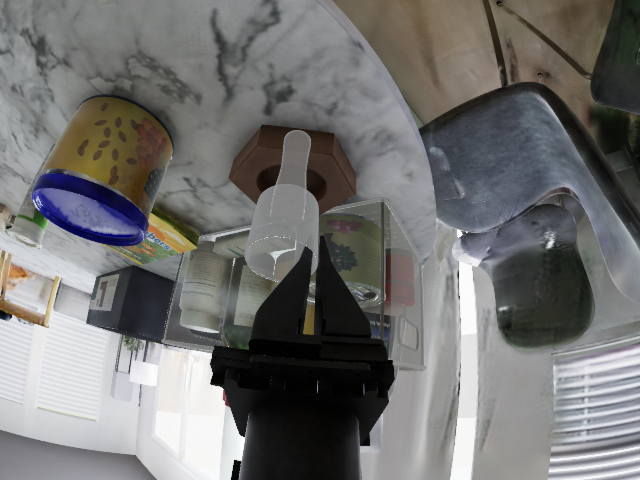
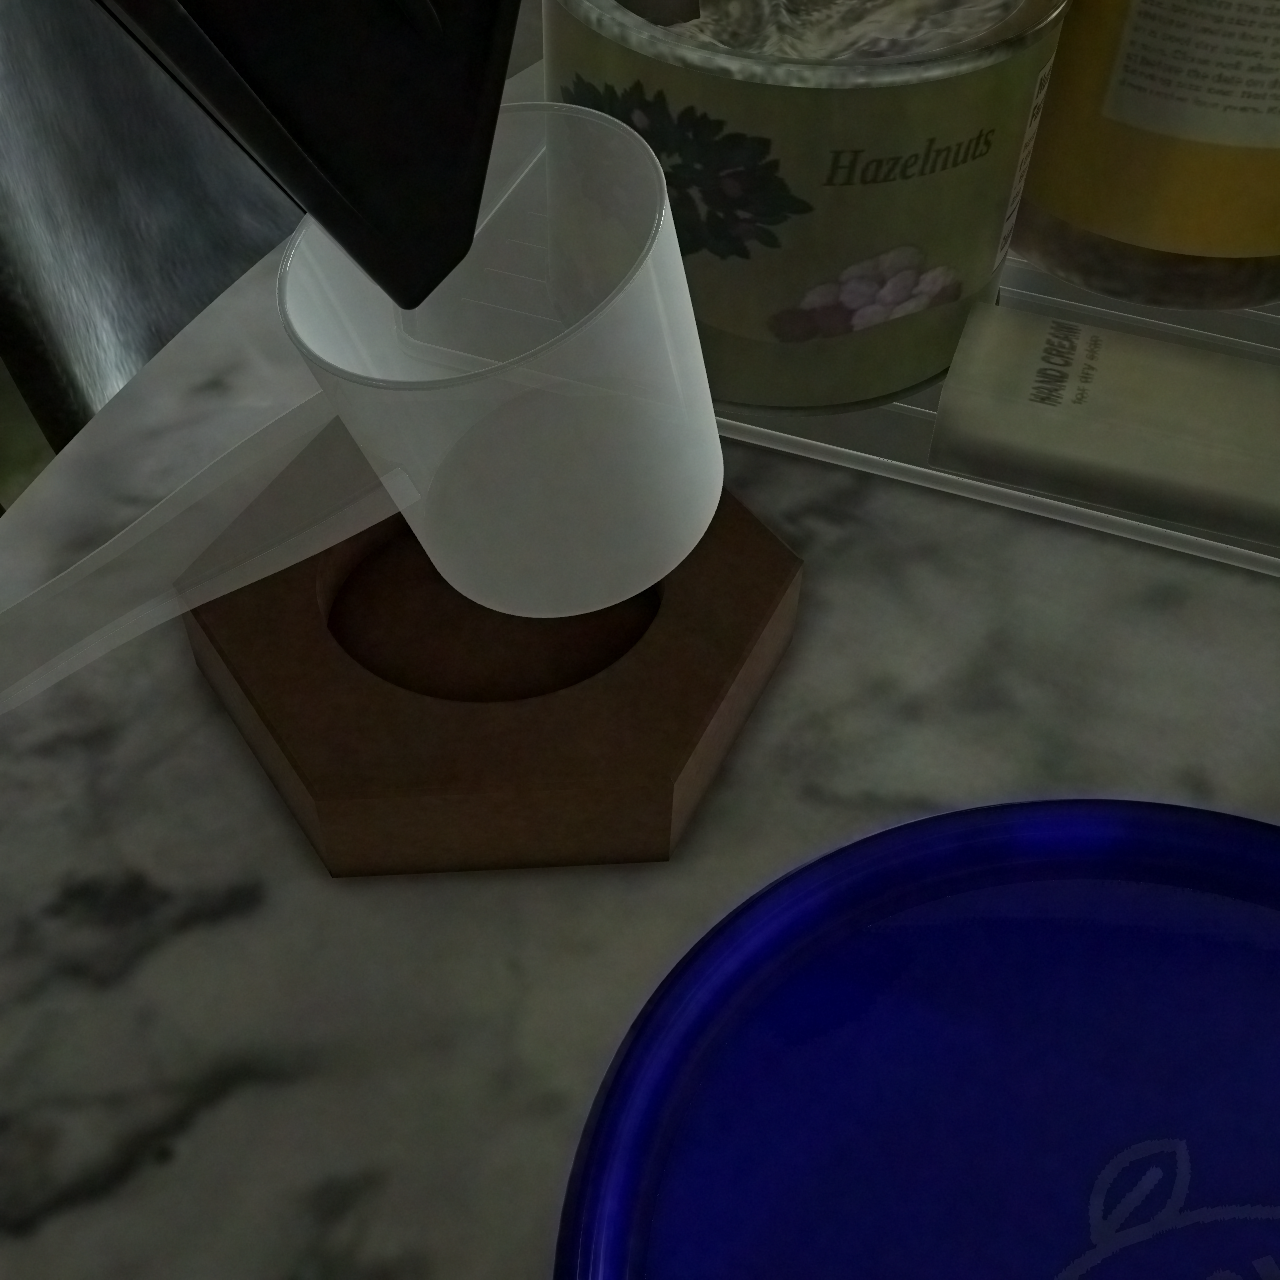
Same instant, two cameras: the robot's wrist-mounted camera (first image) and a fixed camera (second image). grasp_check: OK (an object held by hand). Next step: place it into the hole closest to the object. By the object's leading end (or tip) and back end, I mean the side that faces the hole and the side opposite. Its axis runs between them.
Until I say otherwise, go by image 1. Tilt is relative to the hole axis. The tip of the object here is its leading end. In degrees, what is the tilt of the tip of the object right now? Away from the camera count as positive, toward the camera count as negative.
+15.6°

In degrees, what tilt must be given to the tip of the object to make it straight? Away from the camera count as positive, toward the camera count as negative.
-15.6°

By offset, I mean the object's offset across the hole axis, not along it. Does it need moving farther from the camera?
No.

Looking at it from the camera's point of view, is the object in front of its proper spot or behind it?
behind

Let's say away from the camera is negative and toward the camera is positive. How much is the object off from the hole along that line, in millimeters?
-13 mm
